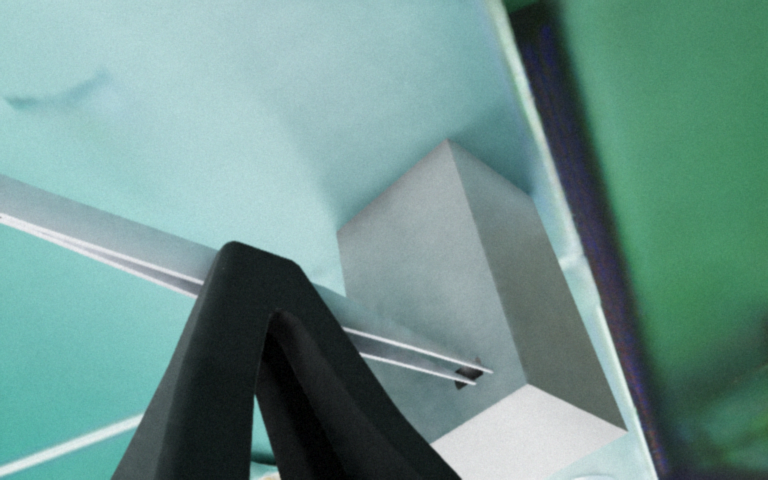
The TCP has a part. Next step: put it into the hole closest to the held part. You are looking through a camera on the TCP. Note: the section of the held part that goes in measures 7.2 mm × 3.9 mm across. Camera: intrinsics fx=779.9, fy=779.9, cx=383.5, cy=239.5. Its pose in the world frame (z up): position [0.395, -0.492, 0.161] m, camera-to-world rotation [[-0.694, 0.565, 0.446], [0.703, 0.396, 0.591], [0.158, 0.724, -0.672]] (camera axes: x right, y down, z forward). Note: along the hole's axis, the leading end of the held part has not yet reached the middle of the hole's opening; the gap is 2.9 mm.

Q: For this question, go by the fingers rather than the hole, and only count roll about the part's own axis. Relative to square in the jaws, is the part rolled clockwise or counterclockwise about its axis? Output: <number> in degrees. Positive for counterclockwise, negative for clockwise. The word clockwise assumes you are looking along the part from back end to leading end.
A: -1
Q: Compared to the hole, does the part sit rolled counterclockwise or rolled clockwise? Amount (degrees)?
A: 2 deg clockwise
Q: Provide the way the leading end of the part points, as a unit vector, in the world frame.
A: [-0.06, 1.00, -0.01]
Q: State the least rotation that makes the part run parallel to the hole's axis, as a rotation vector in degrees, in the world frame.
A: [1, 0, -4]
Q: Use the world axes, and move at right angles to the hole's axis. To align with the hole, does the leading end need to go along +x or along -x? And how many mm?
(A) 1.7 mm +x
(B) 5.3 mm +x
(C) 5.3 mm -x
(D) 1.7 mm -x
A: B
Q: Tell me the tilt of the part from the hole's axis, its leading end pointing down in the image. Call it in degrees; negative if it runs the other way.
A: -3
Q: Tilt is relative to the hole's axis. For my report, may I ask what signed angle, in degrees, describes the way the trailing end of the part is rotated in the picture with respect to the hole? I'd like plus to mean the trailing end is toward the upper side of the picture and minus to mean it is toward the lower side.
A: -3°
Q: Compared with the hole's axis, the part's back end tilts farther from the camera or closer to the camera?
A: Farther
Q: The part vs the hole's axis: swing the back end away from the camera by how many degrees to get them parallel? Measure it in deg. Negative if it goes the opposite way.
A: -2
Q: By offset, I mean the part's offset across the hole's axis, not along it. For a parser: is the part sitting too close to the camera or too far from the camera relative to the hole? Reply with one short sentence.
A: It is too close to the camera.
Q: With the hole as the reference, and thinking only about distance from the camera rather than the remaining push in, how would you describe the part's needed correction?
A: Further from the camera
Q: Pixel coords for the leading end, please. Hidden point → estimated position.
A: [483, 377]
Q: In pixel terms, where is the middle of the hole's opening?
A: [468, 373]
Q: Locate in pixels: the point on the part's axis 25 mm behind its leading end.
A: [396, 344]
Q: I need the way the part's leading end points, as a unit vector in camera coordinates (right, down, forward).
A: [0.74, 0.35, 0.57]
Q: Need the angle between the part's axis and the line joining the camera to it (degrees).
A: 45
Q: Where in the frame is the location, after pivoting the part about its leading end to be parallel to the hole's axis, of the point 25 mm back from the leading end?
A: [402, 339]
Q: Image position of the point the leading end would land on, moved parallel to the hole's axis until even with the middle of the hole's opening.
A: [492, 381]
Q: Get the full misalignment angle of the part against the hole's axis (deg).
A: 4
